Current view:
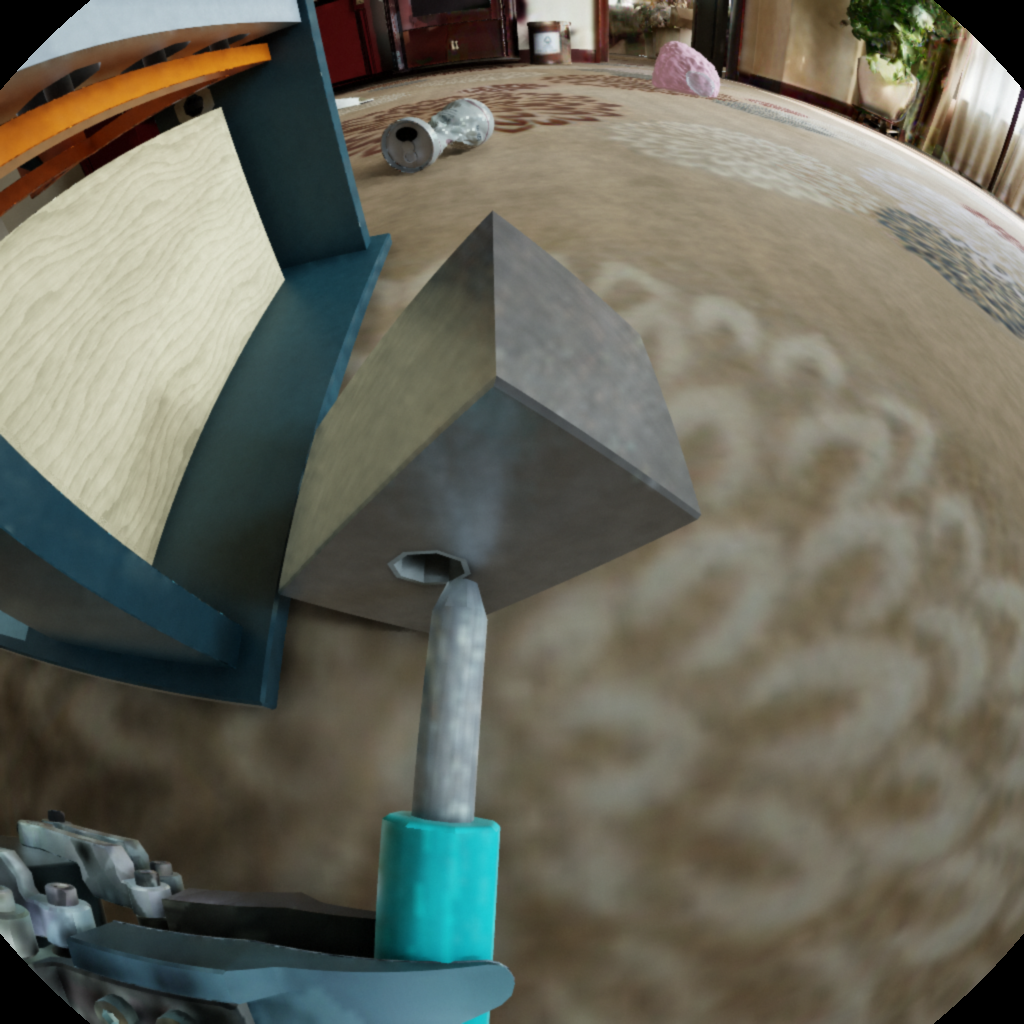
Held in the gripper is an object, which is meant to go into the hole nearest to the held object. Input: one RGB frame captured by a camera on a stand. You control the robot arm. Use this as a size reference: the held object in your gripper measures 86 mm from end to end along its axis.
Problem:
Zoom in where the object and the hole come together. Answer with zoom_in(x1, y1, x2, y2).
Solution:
zoom_in(320, 440, 630, 750)
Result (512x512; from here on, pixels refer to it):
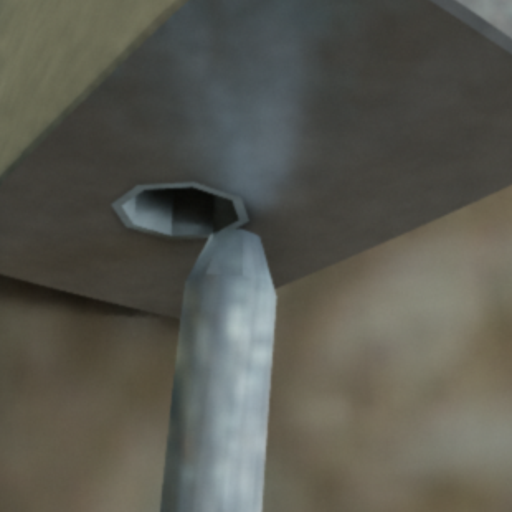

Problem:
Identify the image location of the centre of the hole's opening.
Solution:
(180, 213)

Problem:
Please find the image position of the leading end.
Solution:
(236, 237)

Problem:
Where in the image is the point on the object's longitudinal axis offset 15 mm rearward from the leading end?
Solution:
(223, 374)

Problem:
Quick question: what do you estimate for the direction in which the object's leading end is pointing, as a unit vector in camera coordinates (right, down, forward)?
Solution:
[0.05, -0.85, 0.53]

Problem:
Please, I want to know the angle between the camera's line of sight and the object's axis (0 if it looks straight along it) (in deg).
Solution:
67.4

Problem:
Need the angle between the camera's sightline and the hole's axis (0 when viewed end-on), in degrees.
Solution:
65.3

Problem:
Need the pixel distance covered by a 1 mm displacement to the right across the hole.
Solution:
9.5

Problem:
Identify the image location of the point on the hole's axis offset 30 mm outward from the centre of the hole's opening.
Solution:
(174, 504)

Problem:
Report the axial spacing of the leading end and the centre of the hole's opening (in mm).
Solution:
1.8

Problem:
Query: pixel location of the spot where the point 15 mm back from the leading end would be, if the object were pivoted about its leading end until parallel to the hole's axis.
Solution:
(236, 375)

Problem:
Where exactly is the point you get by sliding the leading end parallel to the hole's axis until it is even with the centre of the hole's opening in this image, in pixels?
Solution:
(236, 221)

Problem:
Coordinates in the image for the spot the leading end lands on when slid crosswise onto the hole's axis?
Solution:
(180, 229)

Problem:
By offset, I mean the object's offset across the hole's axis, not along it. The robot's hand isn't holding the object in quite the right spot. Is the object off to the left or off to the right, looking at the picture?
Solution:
It's off to the right.

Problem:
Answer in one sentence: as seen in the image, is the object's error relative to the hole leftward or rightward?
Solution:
Its error is rightward.

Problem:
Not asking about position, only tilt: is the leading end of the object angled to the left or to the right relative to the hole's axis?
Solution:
right

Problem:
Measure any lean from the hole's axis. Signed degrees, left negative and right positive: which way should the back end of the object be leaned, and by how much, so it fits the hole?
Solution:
+5.0°

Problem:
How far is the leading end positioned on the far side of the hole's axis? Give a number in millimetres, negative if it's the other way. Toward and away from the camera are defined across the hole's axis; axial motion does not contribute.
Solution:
1.6

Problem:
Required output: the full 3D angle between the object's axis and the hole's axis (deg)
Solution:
5.0
